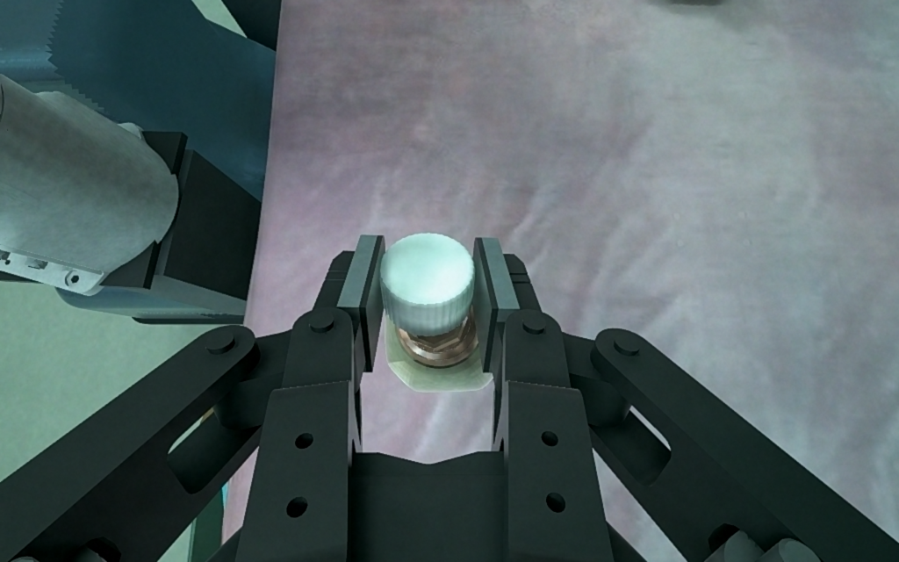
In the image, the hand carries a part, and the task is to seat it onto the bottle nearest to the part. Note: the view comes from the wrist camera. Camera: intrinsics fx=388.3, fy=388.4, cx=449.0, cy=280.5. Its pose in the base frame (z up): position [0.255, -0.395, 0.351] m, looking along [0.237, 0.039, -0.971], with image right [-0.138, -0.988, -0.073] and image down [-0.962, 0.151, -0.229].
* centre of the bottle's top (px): [433, 314]
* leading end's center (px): [427, 297]
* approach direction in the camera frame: [0.07, 0.23, 0.97]

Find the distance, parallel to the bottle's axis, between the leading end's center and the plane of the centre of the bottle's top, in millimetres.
Unclear from nearly end-on: about 1 to 16 mm. A side view would help.
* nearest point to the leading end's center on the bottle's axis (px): [428, 308]
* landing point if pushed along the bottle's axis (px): [432, 305]

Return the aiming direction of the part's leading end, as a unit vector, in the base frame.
[-0.40, 0.15, -0.90]

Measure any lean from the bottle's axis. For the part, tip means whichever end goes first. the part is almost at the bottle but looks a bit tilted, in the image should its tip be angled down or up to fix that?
its tip should be angled up.

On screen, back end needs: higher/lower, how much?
Lower, 25°

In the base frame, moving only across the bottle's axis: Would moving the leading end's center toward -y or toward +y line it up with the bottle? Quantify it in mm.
+y, 0.4 mm

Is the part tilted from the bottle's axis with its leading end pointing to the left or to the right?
left

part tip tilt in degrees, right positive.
-6

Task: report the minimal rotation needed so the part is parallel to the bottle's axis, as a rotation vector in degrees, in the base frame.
[-9, -24, 0]

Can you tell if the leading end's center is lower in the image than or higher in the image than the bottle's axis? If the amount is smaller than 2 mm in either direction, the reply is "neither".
higher
